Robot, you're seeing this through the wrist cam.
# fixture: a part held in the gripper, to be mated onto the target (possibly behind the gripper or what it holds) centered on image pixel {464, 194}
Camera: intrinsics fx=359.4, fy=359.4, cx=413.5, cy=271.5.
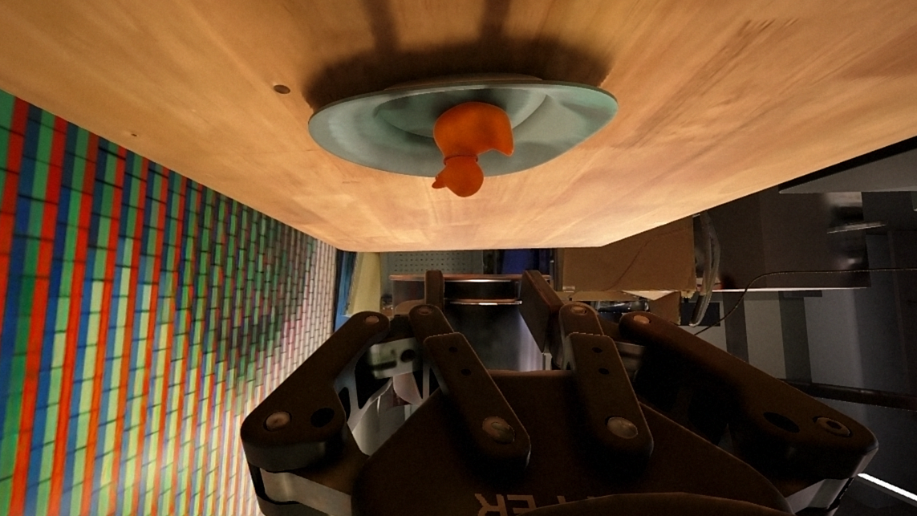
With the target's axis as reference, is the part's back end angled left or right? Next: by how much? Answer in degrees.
left, 1°
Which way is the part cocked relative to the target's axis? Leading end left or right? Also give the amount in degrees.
right, 1°
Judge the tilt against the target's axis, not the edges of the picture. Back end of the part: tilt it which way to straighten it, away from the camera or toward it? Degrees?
Toward the camera, 5°
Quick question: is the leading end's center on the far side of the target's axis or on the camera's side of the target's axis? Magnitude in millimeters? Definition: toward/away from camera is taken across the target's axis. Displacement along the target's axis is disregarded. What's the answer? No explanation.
far side, 2 mm
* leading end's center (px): [466, 275]
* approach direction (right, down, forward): [-0.01, -1.00, 0.08]
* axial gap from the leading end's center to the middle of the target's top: 50 mm
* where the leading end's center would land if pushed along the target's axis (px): [465, 195]
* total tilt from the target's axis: 5°
